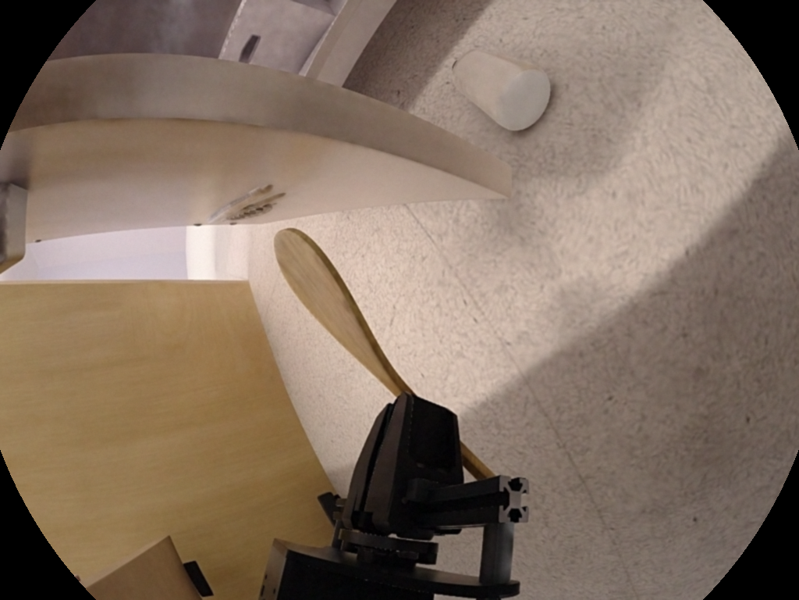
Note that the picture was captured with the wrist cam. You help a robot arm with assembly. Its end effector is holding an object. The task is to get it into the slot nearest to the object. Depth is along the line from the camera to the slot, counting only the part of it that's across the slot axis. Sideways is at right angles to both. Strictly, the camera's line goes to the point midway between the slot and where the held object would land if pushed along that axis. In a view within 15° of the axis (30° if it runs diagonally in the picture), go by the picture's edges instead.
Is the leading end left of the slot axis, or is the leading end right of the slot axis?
right
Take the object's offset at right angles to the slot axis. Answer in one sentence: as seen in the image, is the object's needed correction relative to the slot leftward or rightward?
Its needed correction is leftward.
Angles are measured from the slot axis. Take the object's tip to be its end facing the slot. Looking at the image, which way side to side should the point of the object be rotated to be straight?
Right
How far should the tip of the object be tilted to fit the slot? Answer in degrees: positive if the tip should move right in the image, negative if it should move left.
+22°
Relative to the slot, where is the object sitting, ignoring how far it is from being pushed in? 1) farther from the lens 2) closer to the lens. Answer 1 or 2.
1
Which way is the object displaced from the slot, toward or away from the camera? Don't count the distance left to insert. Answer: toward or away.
away
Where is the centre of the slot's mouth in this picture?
(247, 53)
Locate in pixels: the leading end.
(278, 236)
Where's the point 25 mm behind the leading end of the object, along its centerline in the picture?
(309, 276)
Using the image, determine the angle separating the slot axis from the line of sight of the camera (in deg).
27
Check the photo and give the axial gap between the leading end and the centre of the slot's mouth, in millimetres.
147.8
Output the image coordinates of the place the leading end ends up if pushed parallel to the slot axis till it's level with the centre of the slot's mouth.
(261, 66)
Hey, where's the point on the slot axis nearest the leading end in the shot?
(252, 226)
